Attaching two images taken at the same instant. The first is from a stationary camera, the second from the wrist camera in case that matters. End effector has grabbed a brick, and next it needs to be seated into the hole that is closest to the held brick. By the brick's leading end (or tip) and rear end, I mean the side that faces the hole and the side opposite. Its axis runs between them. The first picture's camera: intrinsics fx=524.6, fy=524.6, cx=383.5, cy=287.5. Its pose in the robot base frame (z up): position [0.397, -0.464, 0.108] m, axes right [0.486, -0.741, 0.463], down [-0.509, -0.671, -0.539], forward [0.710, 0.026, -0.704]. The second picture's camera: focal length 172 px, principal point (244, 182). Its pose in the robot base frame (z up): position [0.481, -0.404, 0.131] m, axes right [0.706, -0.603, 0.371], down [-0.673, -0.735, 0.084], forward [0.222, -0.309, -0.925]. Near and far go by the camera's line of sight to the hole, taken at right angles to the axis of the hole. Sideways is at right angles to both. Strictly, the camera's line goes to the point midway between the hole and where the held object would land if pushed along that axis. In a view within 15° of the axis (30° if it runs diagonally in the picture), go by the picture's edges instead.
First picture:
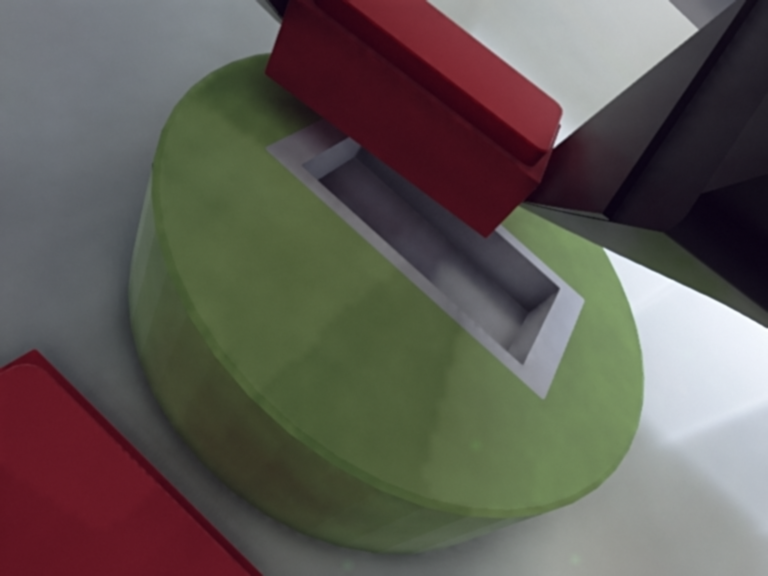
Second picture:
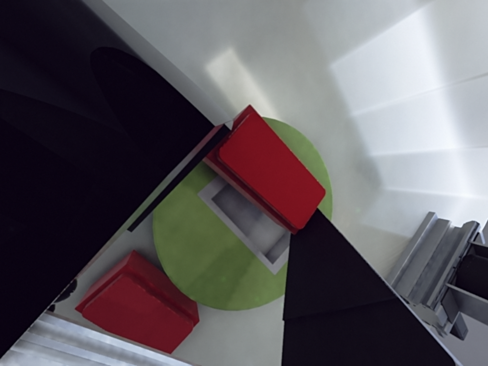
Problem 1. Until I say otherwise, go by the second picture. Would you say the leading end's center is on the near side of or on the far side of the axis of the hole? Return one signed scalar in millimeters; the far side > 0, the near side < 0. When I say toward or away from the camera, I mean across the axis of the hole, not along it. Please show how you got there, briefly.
The second picture: leading end at (258, 173), hole at (261, 216)
The first picture: leading end at (401, 130), hole at (441, 232)
Let g be the gap along the axis, d the offset away from the second picture's camera, and s the offset downward in the second picture
s ≈ -24.5 mm
In the second picture it looks -14.0 mm out along the axis: 0.53 g + 0.83 d + 0.17 s = -14.0
In the first picture it looks 12.3 mm out along the axis: 0.81 g + 0.28 d - 0.52 s = 12.3
Solving: g = 4.6 mm, d = -14.8 mm
Answer: -14.8
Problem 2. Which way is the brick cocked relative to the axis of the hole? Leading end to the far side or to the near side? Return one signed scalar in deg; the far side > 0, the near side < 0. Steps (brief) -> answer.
If it were straight, the brick would be seen about 27° from end-on
It's seen about 26° from end-on
Its rear end leans 27 - 26 = 1° to the near side, so its leading end points to the far side
Answer: 1
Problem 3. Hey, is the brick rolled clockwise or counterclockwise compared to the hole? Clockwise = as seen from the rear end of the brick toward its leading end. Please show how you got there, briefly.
Across its leading end, its midline runs from (241, 194) to (273, 154)
Matched to the hole, that would run from (239, 191) to (275, 157)
So it's rolled about 8° counterclockwise
Answer: counterclockwise
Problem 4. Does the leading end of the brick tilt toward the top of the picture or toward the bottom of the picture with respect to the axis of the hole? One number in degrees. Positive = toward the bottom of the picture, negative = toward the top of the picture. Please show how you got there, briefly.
Leading end at (258, 173)
20 mm back along its center line: (275, 175)
If it were straight, that would be at (276, 175)
The difference has a component of 0.4 px toward the bottom of the picture
At about 2.01 px/mm, that's 0.4 / 2.01 = 0.2 mm
Its rear end leans asin(0.2 / 20) = 1° that way, so its leading end points toward the top of the picture
Answer: -1
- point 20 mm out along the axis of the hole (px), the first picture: (493, 173)
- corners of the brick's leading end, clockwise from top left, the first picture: (262, 73), (326, 35), (514, 177), (486, 239)
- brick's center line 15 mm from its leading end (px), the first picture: (431, 82)
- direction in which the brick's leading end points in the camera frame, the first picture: [-0.45, 0.54, 0.71]
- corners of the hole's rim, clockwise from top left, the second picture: (210, 199), (250, 162), (302, 230), (272, 264)
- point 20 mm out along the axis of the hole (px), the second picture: (279, 226)
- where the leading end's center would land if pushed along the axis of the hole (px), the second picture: (254, 173)
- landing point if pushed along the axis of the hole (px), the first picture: (392, 143)
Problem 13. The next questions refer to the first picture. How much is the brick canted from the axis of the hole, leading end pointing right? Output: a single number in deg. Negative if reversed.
1
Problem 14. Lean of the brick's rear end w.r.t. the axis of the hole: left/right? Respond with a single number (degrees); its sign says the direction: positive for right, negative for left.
-1
